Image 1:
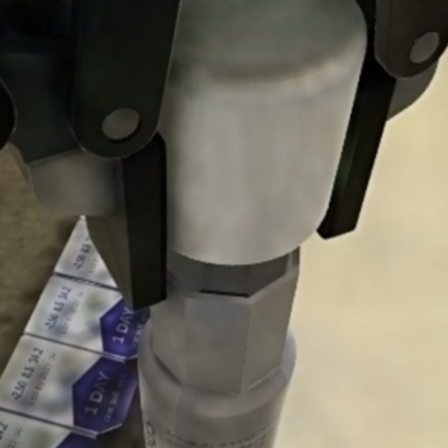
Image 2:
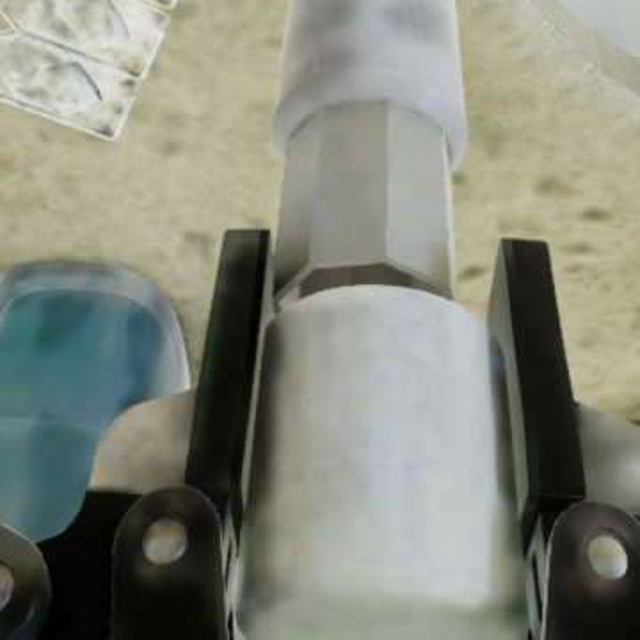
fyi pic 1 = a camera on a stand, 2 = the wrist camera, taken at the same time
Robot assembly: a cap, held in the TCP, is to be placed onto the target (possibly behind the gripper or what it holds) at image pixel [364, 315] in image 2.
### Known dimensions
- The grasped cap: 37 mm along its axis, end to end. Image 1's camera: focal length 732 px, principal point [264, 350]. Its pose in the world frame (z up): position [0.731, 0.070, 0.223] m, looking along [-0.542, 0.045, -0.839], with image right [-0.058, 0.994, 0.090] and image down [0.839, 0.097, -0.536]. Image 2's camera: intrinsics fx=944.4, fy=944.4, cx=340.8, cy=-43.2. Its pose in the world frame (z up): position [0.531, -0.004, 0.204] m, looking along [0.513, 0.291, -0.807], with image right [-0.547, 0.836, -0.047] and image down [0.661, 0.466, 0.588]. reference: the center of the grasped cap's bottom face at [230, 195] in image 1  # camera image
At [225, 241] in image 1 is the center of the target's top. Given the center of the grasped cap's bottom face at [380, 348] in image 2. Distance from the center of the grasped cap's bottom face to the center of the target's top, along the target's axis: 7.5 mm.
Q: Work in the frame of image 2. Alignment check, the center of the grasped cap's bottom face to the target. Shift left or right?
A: left
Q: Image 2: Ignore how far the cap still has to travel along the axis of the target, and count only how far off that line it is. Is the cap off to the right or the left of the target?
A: It's off to the right.
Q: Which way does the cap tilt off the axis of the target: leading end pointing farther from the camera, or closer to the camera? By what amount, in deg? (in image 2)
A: 1 degree closer
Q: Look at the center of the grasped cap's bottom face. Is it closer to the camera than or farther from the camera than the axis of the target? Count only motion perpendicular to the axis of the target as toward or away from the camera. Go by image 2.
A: closer
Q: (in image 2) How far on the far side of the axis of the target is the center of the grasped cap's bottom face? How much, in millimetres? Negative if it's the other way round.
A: -3.6
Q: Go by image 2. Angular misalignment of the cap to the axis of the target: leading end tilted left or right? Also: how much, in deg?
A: 0 degrees
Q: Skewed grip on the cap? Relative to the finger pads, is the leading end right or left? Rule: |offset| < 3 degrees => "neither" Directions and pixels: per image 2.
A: neither
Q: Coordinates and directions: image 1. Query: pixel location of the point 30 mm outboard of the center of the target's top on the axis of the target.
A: [234, 111]
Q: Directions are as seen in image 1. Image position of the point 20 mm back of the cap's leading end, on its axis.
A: [236, 106]
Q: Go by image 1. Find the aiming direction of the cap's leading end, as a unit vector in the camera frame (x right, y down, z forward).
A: [-0.09, 0.52, 0.85]
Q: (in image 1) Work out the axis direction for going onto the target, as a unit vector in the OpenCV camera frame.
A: [-0.09, 0.54, 0.84]
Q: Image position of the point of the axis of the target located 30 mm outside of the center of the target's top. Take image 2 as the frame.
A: [358, 523]
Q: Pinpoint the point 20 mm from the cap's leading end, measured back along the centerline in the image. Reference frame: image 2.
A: [377, 492]
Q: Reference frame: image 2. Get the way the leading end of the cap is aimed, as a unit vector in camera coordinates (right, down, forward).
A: [0.05, -0.60, 0.80]
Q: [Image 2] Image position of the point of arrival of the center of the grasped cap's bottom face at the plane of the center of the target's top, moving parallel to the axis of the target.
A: [381, 302]
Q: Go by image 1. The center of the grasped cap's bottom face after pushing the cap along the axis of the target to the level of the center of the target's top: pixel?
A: [228, 224]
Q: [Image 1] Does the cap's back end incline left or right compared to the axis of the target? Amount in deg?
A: 0 degrees
